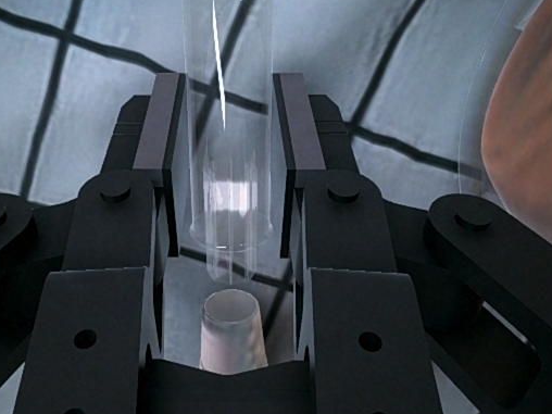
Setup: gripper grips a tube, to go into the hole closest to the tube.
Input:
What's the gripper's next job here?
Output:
Shift the tube 0.7 mm to the left and 3.5 mm toward the viewer. Then slide it straight in.
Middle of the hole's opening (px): (230,305)
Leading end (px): (231,269)
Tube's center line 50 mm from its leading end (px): (228,84)
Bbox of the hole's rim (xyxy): [205, 290, 256, 321]
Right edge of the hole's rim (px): (256,304)
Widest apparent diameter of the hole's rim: 51 px
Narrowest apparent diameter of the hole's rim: 31 px
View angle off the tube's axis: 54 deg
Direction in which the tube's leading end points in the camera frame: [0.02, 0.91, 0.42]
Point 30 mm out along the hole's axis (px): (225,202)
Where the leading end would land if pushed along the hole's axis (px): (232,297)
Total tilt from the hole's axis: 2 deg
